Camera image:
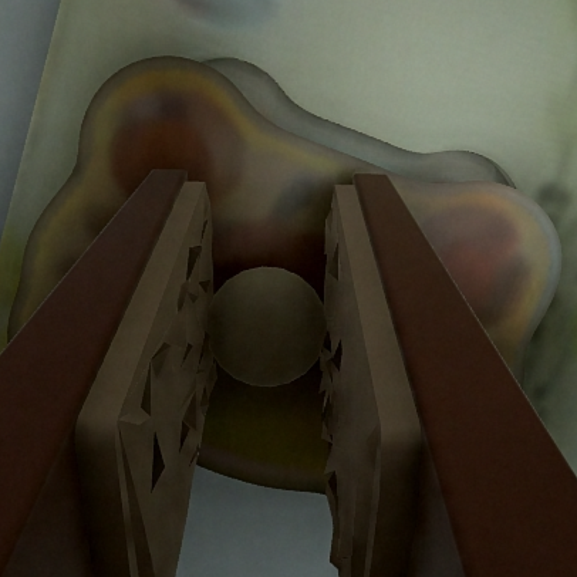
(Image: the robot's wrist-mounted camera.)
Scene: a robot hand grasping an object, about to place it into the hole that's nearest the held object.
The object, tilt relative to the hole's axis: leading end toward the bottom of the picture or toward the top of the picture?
down
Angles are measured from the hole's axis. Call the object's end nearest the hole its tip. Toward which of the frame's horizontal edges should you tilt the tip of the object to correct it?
Toward the top edge
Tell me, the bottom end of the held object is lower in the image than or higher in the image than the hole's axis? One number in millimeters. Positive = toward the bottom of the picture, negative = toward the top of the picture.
1.9
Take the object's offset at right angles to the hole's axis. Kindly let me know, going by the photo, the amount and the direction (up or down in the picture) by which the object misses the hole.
Down, 1.9 mm
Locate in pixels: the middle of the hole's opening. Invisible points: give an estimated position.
(311,251)
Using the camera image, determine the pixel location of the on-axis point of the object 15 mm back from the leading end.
(287,324)
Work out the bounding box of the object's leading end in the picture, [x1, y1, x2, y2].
[23, 68, 547, 520]
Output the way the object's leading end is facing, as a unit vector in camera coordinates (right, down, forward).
[-0.02, -0.13, 0.99]
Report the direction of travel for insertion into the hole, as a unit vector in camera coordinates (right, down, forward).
[-0.02, -0.27, 0.96]
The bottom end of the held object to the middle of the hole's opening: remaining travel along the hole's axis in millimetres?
Unclear when looking along the axis: roughly 12 to 23 mm. A look from the side would settle it.
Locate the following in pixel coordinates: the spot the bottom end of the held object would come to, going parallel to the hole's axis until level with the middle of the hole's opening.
(285,263)
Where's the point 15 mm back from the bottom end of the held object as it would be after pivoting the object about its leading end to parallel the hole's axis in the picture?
(288,345)
